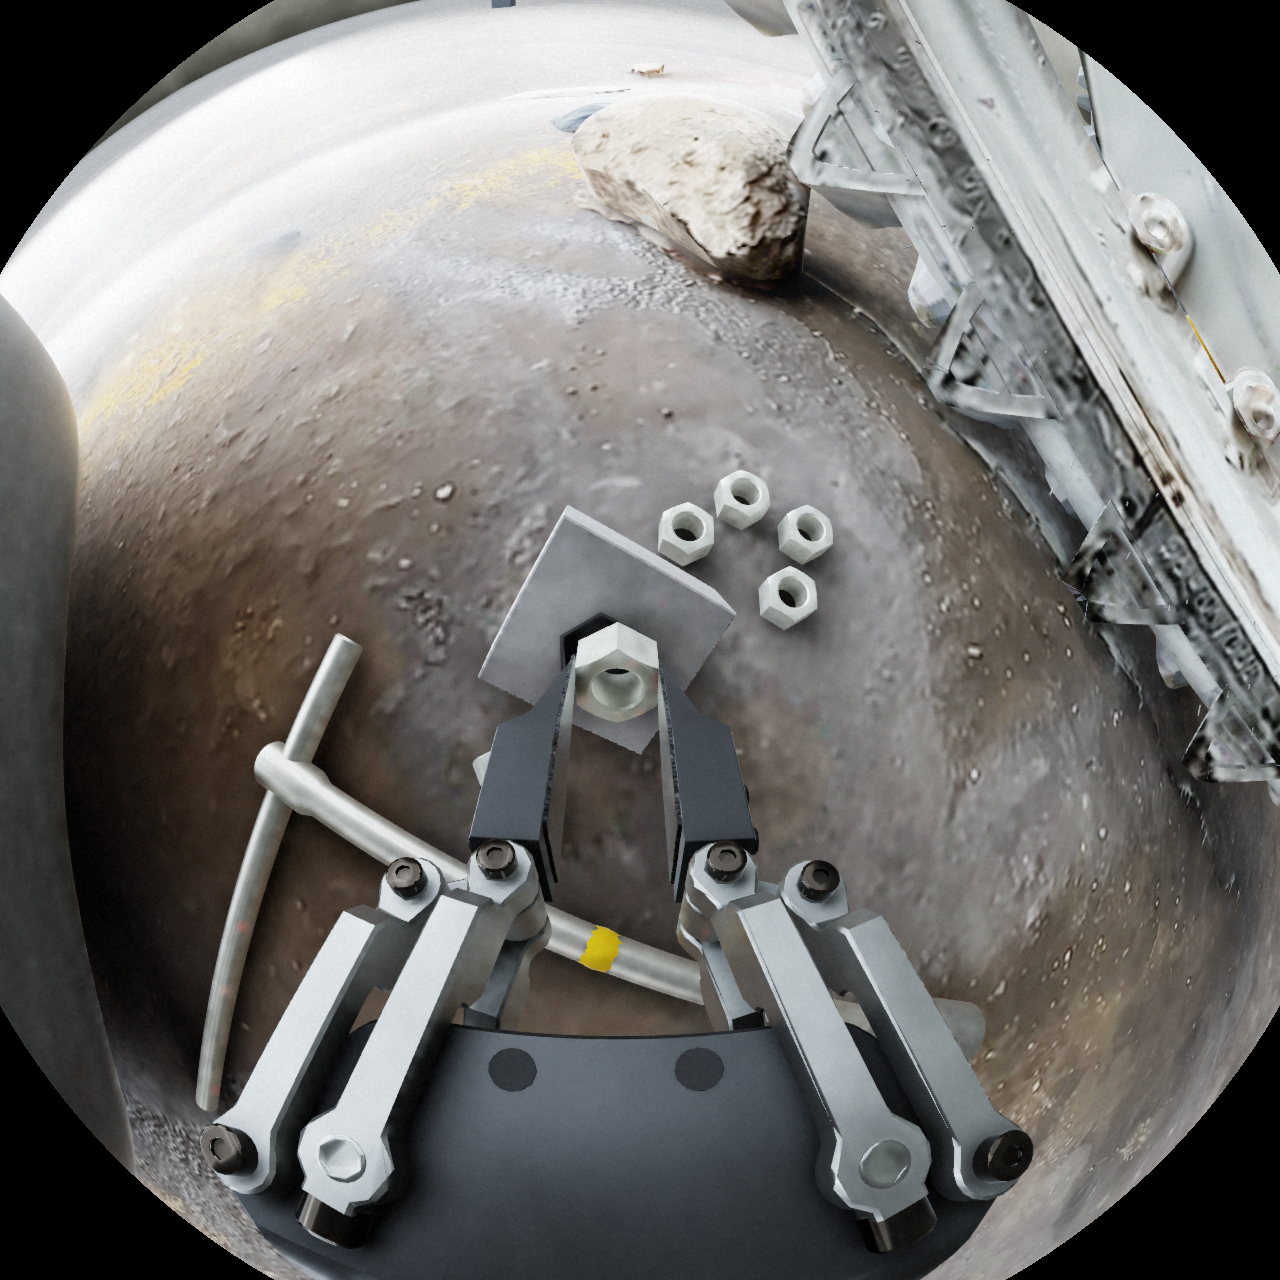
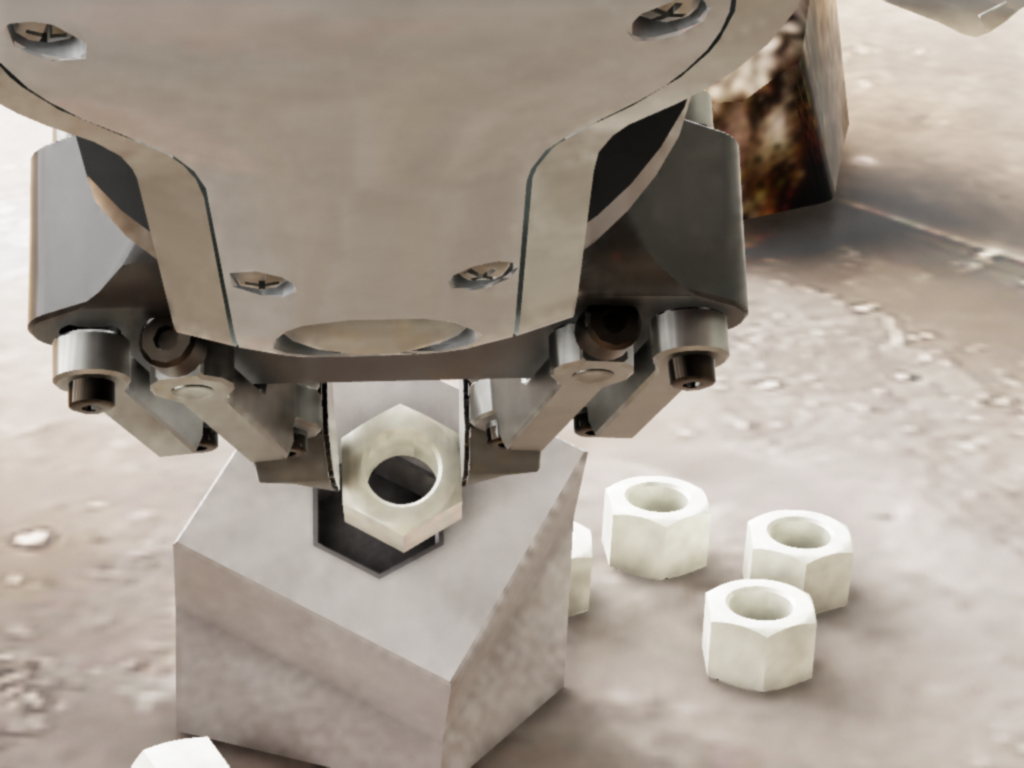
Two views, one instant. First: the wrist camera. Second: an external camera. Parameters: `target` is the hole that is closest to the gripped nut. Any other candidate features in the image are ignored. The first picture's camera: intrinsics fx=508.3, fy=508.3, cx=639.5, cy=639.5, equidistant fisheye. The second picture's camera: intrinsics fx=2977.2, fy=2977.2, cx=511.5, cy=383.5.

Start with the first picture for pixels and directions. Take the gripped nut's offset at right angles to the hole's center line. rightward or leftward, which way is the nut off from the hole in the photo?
rightward
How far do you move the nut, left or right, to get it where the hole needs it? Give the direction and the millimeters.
4.2 mm left
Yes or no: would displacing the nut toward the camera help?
No
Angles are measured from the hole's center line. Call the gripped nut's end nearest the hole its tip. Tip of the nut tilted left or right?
Right
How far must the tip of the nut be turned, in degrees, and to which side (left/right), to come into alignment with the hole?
5 degrees, left
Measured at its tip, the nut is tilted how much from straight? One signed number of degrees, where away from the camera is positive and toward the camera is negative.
-12°
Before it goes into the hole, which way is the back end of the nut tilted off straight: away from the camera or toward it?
The back end is tilted 12° away from the camera.
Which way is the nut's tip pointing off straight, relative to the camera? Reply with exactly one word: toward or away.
toward
